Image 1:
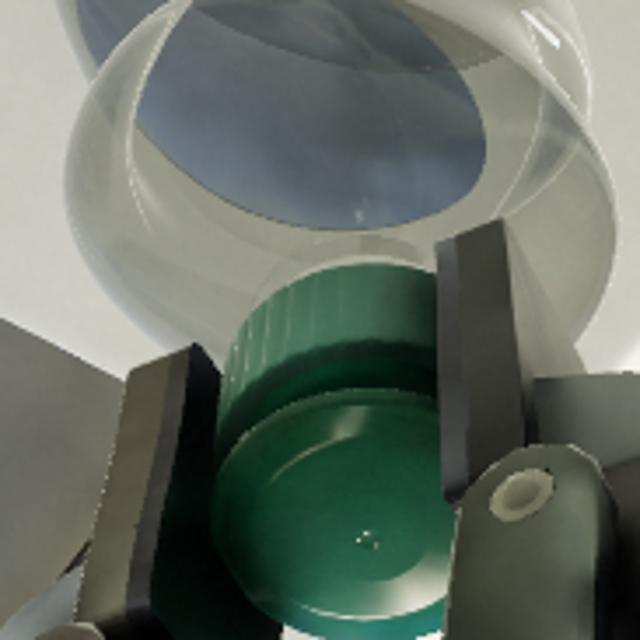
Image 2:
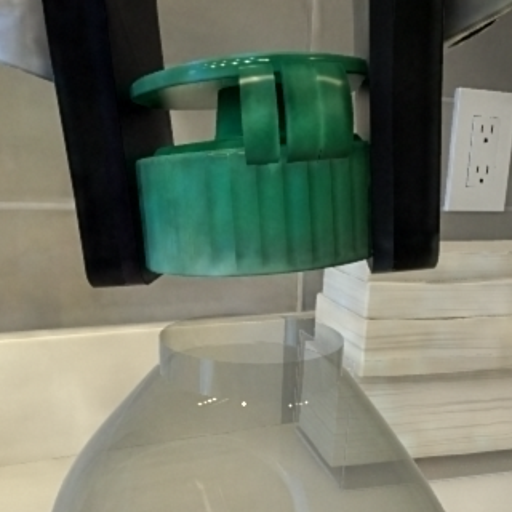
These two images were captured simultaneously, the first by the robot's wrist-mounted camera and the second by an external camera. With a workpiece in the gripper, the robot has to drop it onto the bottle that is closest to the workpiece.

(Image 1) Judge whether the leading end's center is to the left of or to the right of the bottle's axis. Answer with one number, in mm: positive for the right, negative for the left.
0.6
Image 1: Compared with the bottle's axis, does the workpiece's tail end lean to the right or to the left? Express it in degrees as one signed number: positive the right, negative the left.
-5
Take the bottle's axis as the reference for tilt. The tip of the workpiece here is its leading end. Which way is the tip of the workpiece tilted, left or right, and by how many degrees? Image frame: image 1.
Right, 5 degrees
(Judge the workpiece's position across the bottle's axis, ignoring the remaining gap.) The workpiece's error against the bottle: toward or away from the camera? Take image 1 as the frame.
Toward
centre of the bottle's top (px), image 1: [361, 331]
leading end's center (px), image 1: [374, 388]
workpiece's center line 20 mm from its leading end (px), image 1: [369, 523]
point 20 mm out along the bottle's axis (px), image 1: [374, 439]
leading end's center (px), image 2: [265, 254]
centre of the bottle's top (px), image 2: [251, 366]
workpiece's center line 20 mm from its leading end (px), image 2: [252, 85]
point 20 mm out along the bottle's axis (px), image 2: [255, 208]
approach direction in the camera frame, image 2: [-0.03, 0.97, 0.23]
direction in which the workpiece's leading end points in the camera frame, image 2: [0.08, 0.97, 0.24]
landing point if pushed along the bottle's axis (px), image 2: [262, 363]
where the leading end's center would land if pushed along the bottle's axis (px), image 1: [365, 314]
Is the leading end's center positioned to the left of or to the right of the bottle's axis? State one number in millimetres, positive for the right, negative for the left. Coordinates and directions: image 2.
1.4
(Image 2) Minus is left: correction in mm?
-1.4 mm
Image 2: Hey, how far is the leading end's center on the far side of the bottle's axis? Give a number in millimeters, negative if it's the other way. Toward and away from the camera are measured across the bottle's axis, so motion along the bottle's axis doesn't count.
1.5
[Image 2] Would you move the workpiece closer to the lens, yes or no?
Yes
